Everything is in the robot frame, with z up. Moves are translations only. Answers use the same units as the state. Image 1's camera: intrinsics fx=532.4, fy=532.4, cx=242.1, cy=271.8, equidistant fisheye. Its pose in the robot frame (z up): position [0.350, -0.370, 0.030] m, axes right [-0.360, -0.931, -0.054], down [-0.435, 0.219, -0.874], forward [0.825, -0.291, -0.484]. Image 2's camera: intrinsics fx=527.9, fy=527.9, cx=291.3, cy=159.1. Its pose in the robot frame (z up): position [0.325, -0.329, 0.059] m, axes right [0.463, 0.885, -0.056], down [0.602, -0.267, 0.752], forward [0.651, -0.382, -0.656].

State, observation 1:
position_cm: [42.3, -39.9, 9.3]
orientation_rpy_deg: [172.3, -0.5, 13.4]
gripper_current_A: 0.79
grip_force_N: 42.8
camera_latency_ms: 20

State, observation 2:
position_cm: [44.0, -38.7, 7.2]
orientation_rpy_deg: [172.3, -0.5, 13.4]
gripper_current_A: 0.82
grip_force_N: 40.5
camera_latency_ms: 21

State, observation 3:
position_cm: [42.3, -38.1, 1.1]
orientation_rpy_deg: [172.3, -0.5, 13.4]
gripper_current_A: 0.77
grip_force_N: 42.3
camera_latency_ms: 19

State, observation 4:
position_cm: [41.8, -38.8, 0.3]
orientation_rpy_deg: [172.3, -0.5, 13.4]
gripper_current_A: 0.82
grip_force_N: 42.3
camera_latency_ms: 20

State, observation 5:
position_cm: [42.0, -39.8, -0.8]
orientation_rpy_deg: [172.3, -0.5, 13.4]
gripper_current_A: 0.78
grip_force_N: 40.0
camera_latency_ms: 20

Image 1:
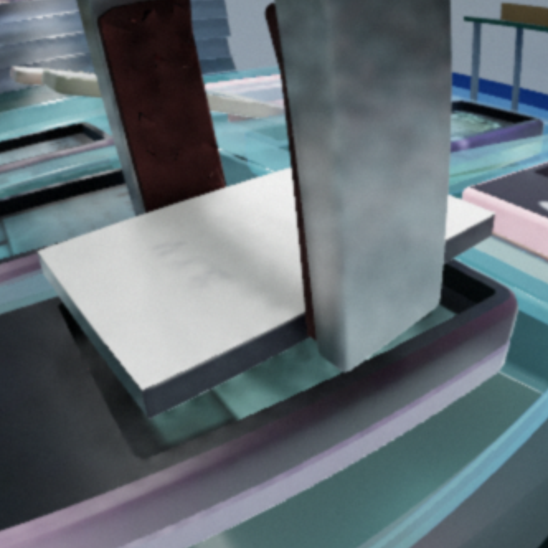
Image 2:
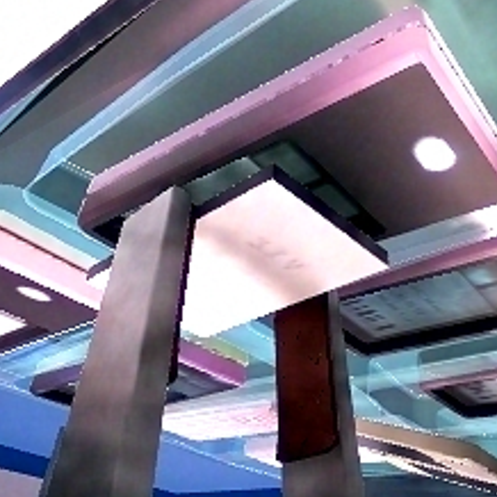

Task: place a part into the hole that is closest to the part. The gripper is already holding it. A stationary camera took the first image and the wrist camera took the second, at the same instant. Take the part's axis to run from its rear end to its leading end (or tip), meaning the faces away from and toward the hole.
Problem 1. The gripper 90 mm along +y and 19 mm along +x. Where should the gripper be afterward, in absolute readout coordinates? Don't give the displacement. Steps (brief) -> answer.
Now at [42.0, -39.8, -0.8]
Move by [1.9, 9.0, 0.0]
x: 42.0 + 1.9 = 43.9
y: -39.8 + 9.0 = -30.8
z: -0.8 + 0.0 = -0.8
Answer: [43.9, -30.8, -0.8]
